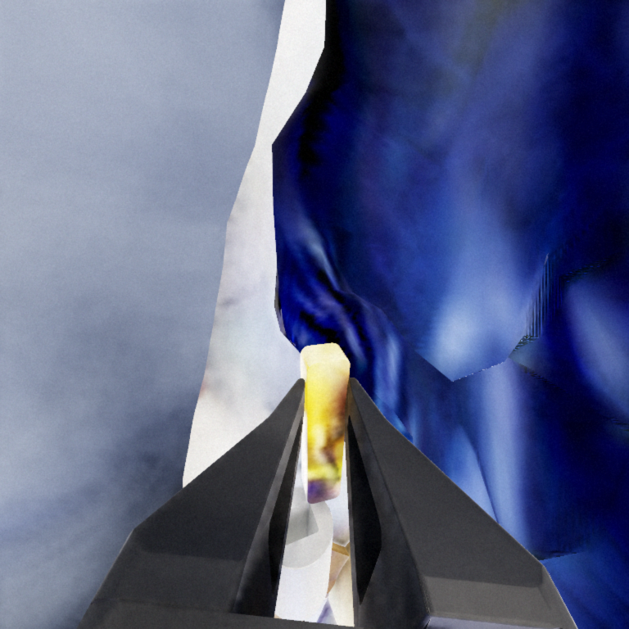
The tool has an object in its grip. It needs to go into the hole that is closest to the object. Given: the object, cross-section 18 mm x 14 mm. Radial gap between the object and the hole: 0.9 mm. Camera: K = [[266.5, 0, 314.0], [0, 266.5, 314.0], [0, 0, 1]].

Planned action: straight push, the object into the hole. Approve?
No. Twist the object 6.9° counterclockwise, as seen from its back end. Shift the object 11.9 mm left and 6.4 mm towards the camera. Then guide it straight in.
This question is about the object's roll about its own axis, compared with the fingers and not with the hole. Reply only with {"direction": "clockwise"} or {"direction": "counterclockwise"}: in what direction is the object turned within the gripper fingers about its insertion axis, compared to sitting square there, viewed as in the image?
{"direction": "counterclockwise"}
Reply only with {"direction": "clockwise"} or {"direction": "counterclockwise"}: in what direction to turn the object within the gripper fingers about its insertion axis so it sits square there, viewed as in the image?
{"direction": "clockwise"}
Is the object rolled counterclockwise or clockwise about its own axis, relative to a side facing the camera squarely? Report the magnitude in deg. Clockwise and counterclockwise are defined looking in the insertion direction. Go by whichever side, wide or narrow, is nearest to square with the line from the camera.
16.9° counterclockwise
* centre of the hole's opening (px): (297, 522)
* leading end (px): (320, 489)
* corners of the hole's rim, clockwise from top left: (275, 514), (309, 502), (319, 531), (282, 546)
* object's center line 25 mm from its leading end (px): (321, 456)
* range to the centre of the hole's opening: 18.2 cm
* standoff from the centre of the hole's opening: 18.0 mm
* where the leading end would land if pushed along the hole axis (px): (319, 510)
